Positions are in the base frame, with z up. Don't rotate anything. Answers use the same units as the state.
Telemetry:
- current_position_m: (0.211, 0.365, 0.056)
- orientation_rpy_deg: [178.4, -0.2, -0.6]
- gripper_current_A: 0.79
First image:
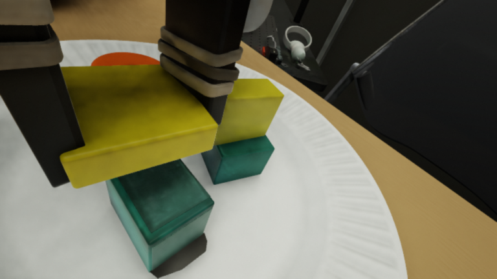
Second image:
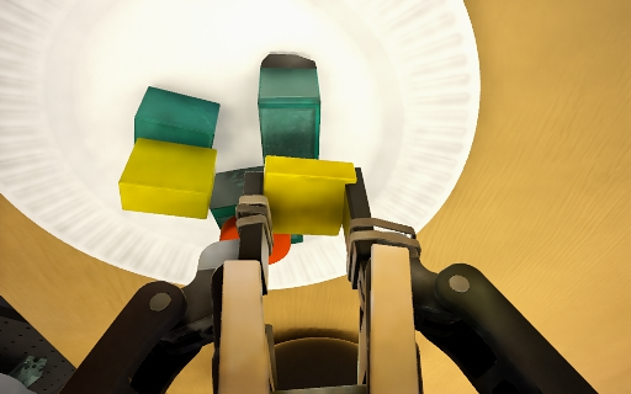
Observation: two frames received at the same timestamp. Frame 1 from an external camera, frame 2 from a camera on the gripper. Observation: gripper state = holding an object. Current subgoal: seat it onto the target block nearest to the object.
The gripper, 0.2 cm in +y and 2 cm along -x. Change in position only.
(-0.020, 0.002, 0.000)
